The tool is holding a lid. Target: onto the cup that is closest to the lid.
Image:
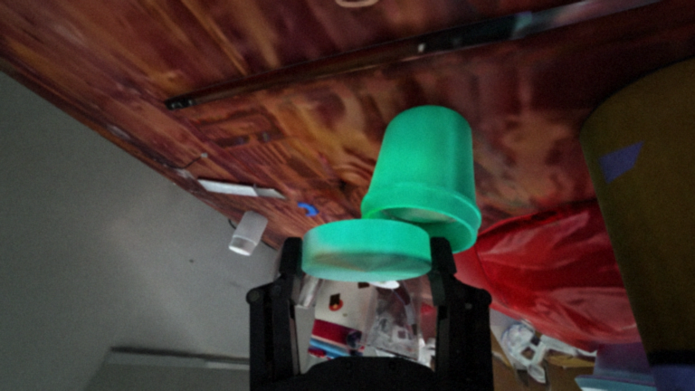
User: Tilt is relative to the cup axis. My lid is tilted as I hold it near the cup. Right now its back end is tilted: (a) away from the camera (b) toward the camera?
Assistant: a

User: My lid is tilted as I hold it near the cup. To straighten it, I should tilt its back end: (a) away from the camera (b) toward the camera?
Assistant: b

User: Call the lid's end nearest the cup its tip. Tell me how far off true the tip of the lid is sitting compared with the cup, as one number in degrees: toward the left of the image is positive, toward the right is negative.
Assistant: 13°

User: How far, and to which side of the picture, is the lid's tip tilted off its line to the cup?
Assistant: 13° to the left

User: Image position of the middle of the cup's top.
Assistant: (414, 233)

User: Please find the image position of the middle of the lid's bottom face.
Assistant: (365, 242)

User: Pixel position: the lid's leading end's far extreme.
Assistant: (365, 257)

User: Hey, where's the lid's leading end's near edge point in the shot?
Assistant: (363, 218)

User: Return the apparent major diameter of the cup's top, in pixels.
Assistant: 117

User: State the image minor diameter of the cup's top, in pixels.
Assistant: 48

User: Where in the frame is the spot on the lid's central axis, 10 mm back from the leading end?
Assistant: (365, 261)

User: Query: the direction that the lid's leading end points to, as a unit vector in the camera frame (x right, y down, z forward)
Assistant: [0.01, -0.88, 0.47]

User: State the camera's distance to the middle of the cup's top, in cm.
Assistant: 13.7 cm

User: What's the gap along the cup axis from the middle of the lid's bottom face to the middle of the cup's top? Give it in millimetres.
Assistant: 11 mm

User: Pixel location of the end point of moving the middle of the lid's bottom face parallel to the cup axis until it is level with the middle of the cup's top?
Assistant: (368, 225)
